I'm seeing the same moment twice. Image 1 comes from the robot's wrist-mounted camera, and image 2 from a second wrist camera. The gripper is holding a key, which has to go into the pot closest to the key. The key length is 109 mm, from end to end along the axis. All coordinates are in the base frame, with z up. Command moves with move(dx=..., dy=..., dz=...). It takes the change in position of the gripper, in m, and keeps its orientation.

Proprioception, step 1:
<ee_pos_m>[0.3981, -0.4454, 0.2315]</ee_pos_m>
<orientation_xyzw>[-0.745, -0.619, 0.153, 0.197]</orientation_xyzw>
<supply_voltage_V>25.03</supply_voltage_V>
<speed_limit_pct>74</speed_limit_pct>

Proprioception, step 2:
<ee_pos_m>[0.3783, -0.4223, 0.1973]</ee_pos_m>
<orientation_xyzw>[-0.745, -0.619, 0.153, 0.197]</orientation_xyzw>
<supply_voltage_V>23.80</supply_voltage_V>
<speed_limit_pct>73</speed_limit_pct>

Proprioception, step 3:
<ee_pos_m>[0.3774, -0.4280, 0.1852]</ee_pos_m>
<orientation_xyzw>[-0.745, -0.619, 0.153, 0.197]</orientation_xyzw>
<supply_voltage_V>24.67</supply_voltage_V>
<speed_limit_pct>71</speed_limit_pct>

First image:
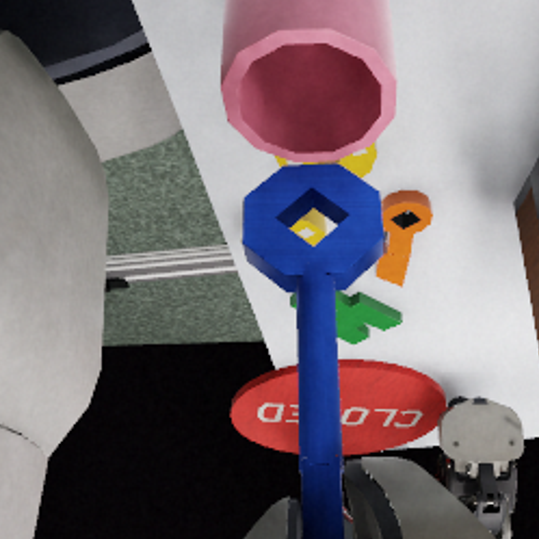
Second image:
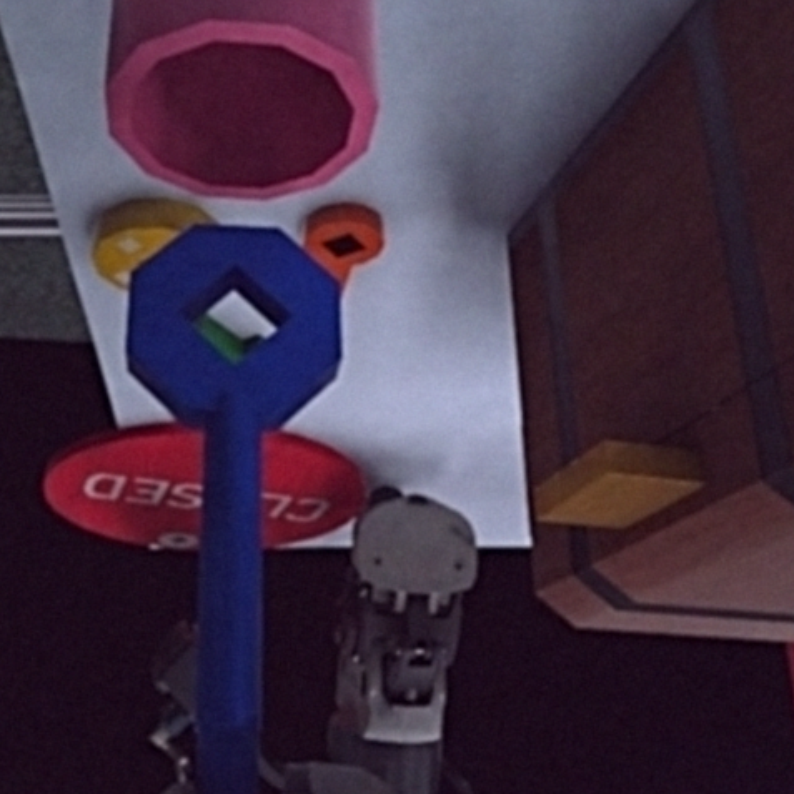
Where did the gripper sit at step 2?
[0.3783, -0.4223, 0.1973]

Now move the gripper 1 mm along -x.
move(dx=-0.0010, dy=0.0000, dz=0.0000)
